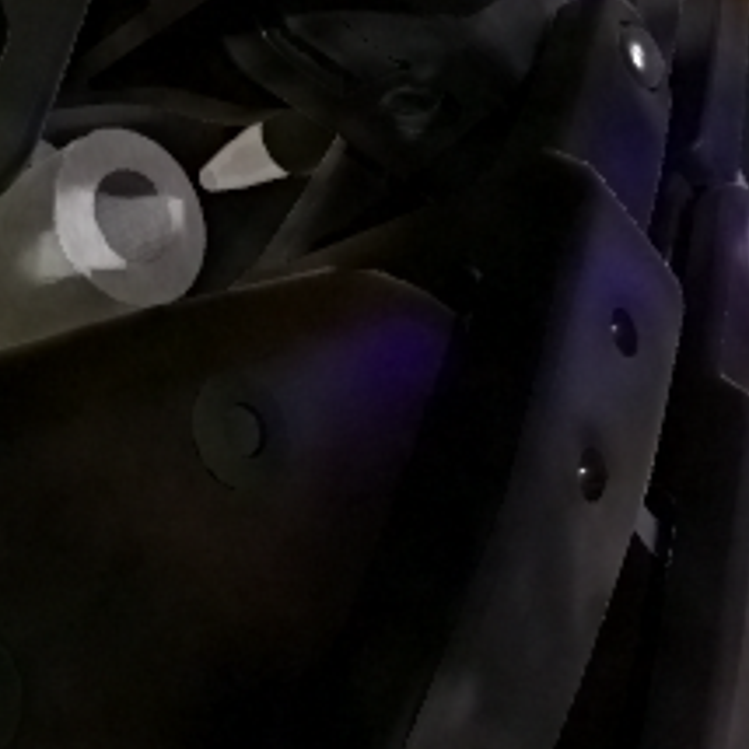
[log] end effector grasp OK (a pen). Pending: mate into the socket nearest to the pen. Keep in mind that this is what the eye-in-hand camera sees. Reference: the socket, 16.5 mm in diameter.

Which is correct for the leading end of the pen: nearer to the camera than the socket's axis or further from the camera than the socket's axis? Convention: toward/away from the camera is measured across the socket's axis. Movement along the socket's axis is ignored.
nearer
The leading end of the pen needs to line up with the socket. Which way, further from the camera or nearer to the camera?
further
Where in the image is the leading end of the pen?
[208, 179]
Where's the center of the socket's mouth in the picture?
[133, 216]
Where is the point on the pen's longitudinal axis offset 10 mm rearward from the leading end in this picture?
[253, 157]
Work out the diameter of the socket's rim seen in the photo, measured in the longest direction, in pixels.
99
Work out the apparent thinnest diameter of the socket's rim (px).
74
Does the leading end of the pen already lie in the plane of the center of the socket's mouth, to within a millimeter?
no
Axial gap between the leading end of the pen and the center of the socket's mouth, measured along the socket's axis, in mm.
22.9 mm
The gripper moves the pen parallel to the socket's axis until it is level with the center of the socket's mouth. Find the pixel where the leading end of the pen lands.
[118, 223]
